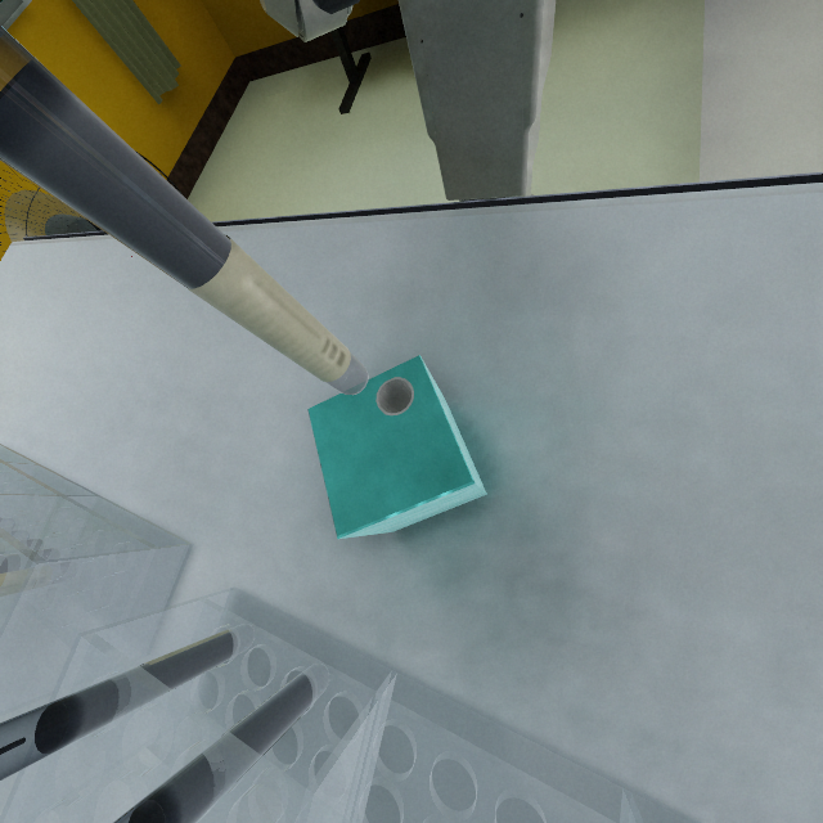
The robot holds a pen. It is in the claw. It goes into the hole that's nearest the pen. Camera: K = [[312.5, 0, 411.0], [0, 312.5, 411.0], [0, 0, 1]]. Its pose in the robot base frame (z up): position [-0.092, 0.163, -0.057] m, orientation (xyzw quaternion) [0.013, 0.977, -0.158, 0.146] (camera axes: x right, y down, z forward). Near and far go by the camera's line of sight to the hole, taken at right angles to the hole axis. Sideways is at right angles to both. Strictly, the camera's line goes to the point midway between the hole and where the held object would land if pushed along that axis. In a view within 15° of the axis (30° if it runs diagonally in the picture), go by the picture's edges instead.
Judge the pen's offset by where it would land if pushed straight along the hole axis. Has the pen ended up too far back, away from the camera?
Yes
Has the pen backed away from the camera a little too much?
Yes
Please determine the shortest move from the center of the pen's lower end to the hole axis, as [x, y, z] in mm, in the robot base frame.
[-6.8, 0.3, 0.0]
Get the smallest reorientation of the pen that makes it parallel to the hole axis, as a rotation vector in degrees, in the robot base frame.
[-2, -5, 0]
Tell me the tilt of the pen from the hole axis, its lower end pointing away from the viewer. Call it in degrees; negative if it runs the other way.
-5
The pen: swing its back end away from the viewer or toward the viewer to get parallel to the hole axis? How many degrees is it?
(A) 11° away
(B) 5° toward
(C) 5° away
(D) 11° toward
B
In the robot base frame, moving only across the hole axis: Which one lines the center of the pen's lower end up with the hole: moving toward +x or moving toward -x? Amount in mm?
-x, 6.8 mm
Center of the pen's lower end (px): [356, 381]
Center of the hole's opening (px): [394, 396]
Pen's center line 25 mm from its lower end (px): [291, 330]
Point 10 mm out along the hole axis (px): [381, 383]
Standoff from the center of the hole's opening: 11.9 mm
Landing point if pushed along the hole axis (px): [373, 397]
